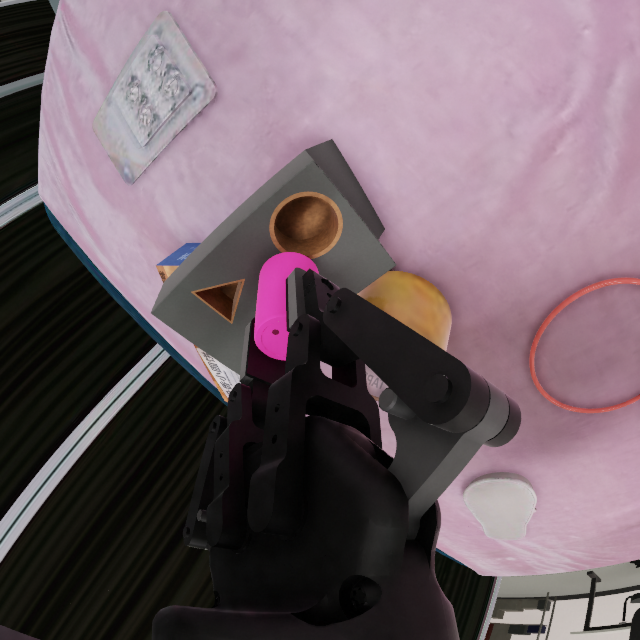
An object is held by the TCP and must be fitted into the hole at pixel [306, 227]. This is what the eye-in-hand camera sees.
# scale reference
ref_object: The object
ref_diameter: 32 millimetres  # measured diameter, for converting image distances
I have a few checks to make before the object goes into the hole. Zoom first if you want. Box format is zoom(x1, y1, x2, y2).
zoom(190, 160, 390, 360)
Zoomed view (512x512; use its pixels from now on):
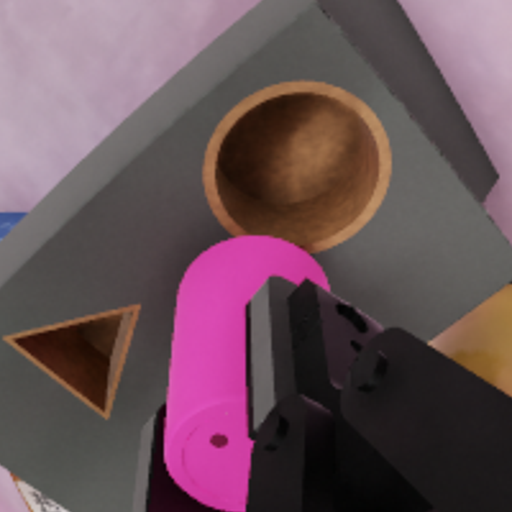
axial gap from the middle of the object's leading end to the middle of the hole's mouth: 5.7 mm
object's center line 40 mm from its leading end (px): (251, 430)
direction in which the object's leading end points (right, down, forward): [-0.06, -0.64, 0.76]
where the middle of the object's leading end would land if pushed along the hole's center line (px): (252, 289)
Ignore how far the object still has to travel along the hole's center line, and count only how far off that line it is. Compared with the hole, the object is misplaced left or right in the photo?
Left
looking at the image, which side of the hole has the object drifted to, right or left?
left
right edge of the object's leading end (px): (330, 289)
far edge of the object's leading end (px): (269, 362)
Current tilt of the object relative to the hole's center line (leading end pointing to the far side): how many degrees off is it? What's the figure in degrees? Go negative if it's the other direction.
-1.7
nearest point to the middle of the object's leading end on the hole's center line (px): (301, 182)
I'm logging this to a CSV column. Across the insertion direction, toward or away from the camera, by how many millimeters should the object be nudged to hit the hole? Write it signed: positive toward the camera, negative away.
24.1
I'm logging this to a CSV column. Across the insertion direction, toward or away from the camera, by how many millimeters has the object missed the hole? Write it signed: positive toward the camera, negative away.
-24.1
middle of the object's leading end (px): (254, 302)
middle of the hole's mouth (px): (298, 171)
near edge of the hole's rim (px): (282, 93)
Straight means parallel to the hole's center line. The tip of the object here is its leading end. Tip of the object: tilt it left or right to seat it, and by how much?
Left by 5.7°
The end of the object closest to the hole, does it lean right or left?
It leans right.
